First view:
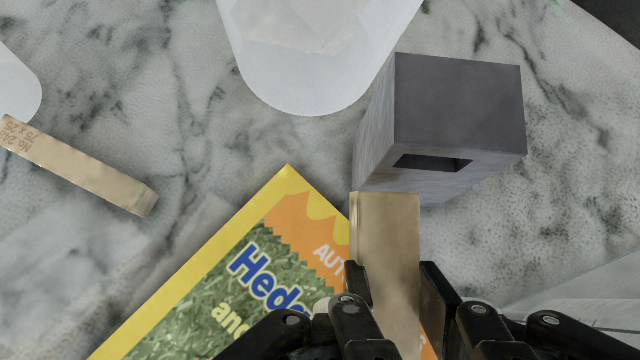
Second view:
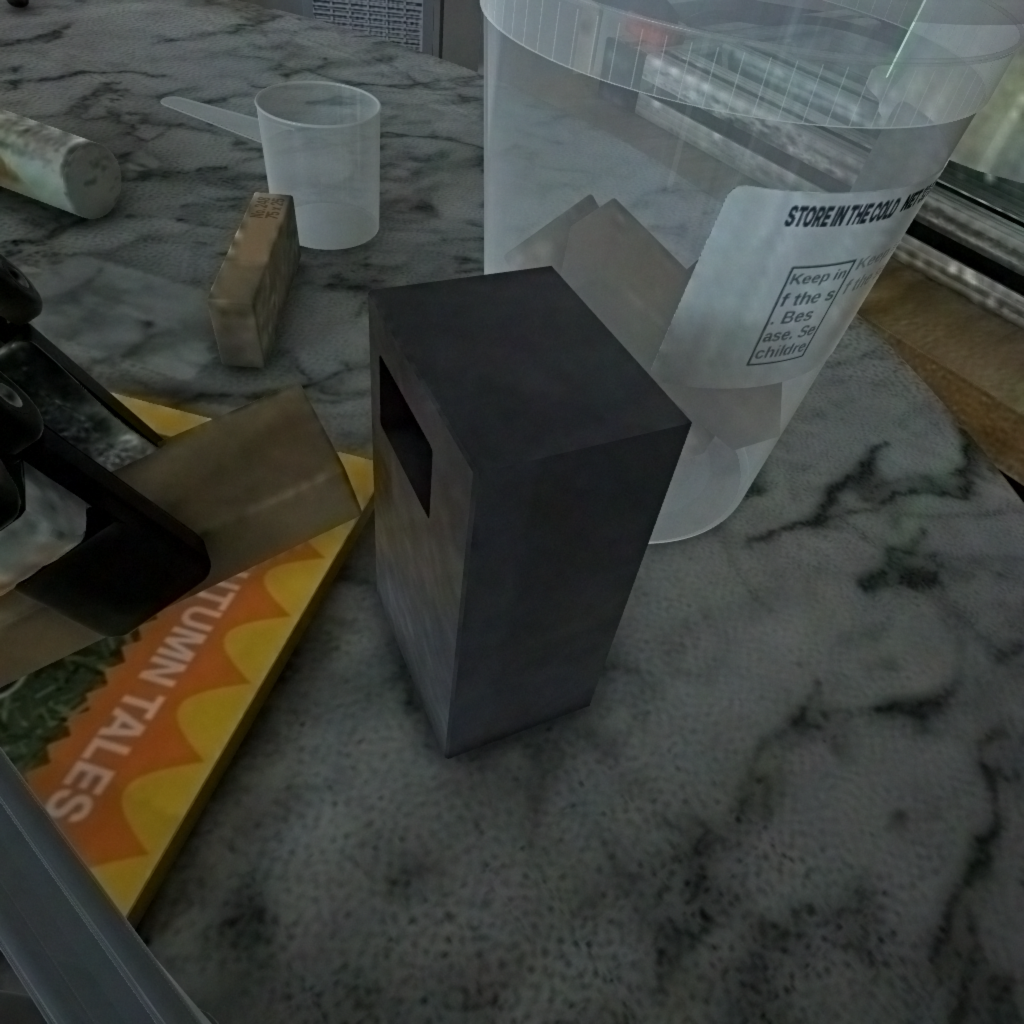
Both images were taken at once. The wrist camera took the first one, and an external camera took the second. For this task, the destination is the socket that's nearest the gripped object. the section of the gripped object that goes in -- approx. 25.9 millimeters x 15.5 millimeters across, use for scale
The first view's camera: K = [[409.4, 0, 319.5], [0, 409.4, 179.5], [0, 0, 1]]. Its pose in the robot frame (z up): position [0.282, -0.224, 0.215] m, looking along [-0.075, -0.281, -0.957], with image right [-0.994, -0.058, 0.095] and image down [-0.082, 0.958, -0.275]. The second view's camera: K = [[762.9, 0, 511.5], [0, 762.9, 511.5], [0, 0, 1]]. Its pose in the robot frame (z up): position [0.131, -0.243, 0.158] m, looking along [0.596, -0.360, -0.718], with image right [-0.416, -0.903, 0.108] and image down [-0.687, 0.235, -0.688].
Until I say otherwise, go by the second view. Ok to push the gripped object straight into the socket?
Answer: No. Tilt the gripped object's rear end 12 degrees toward the top of the picture and 7 degrees to the near side, pivoting on its leading end. Twist it 4 degrees counterclockwise, as seen from its rear end. Shift the gripped object 20.6 mm to the near side. Then push it straight in.
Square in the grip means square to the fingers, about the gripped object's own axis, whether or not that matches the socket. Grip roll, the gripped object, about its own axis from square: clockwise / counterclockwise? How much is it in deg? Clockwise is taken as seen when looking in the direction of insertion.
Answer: clockwise, 8 degrees
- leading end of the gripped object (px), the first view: (383, 192)
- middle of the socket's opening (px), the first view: (431, 163)
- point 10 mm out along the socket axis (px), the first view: (431, 188)
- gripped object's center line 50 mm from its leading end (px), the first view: (381, 316)
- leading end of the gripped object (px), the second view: (331, 447)
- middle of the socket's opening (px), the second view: (403, 435)
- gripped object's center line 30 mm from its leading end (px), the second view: (181, 512)
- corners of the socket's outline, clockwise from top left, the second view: (379, 352), (432, 449), (429, 521), (380, 424)
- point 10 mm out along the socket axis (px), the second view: (347, 447)
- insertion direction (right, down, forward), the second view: [0.90, -0.23, 0.36]
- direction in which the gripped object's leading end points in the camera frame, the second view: [0.88, -0.42, 0.22]
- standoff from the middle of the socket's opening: 9.3 mm
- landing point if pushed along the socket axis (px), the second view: (377, 438)
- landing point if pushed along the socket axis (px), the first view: (383, 170)
